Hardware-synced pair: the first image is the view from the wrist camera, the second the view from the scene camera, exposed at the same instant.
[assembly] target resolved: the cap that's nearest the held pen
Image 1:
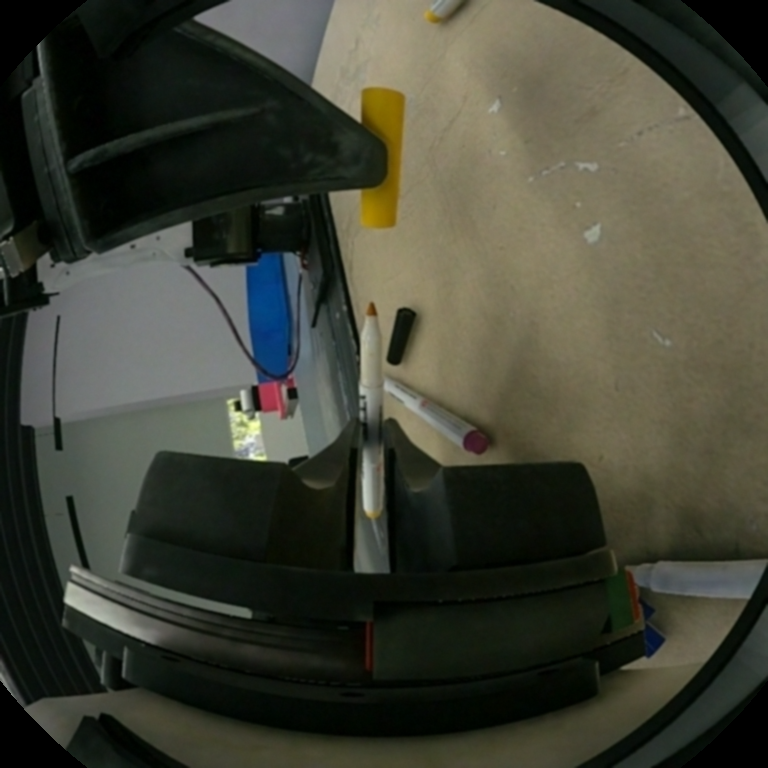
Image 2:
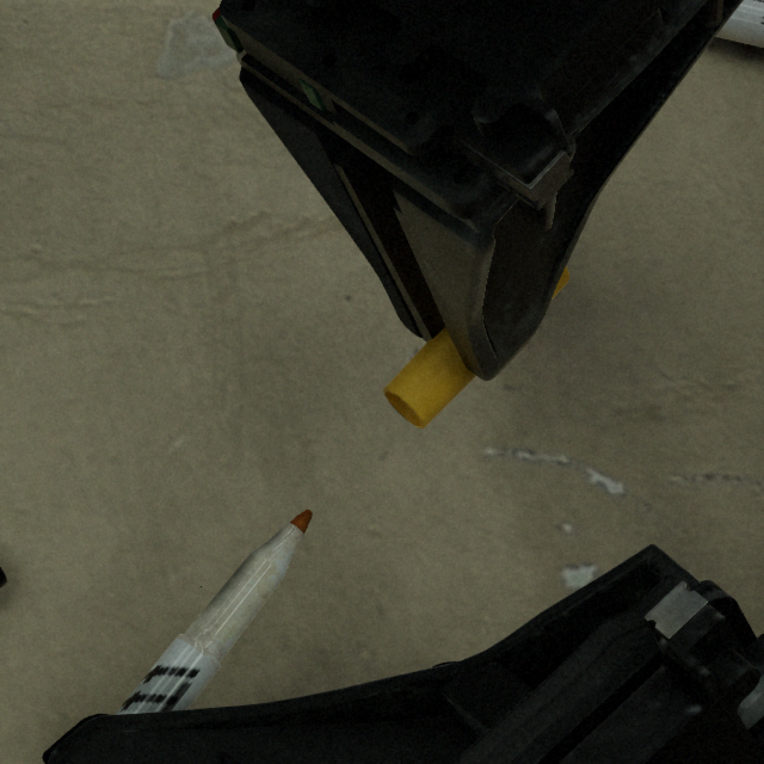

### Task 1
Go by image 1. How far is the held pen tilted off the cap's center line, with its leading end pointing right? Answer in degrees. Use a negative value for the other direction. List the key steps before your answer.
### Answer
Leading end at (371, 301)
50 mm back along its center line: (372, 411)
If it were straight, that would be at (371, 402)
The difference has a component of 1.3 px right
At about 2.32 px/mm, that's 1.3 / 2.32 = 0.6 mm
Its back end leans asin(0.6 / 50) = 1° that way, so its leading end points left
So: -1
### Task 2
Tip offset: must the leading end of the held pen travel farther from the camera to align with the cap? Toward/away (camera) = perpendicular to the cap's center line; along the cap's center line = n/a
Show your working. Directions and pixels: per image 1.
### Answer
Image 1: leading end at (371, 301), cap at (378, 223)
Image 2: leading end at (310, 510), cap at (403, 409)
Let g be the gap along the axis, d the offset away from image 1's camera, and s the offset to the right in image 1
s ≈ -1.7 mm
In image 1 it looks 26.6 mm out along the axis: 0.96 g - 0.29 d = 26.6
In image 2 it looks 0.6 mm across the axis (right is positive): -0.8 d + 0.61 s = 0.6
Solving: g = 27.1 mm, d = -2.0 mm
So: Yes
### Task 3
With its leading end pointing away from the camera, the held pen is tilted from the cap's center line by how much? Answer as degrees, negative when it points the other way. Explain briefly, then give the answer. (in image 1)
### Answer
Leading end at (371, 301)
50 mm back along its center line: (372, 411)
If it were straight, that would be at (371, 402)
The difference has a component of 9.4 px closer to the camera
At about 1.73 px/mm, that's 9.4 / 1.73 = 5.4 mm
Its back end leans asin(5.4 / 50) = 6° that way, so its leading end points farther from the camera
So: 6
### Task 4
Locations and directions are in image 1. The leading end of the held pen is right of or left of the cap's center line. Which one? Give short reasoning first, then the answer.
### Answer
Leading end at (371, 301), cap at (378, 223)
Gap along the axis ≈ 27.1 mm
Pushed straight in, it lands at (373, 225)
Its miss has a component of 5.7 px left
Scale that way ≈ 3.33 px/mm
Offset = 5.7 / 3.33 = 1.7 mm
So: Left
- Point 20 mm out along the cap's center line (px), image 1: (377, 280)
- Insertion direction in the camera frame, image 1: [0.03, -0.72, -0.70]
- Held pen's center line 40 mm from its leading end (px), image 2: (179, 676)
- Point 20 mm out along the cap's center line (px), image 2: (332, 483)
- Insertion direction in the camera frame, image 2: [0.68, -0.70, 0.22]
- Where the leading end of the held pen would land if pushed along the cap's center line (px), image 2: (407, 409)
